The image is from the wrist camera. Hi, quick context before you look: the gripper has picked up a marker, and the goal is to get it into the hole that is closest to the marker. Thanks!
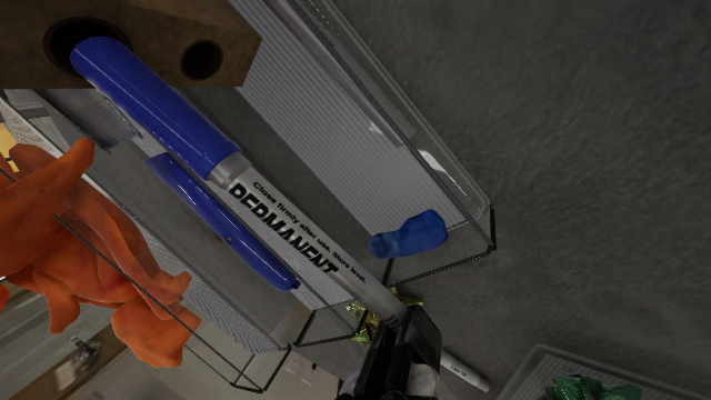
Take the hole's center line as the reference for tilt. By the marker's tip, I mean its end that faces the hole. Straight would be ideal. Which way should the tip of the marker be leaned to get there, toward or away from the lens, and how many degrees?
Away from the lens, 9°
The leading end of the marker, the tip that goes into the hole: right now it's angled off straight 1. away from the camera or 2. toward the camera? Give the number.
2
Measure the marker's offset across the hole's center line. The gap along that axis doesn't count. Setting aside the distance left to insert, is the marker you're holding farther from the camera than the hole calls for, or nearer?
Nearer
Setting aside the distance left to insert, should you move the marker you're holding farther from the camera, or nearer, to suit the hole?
Farther
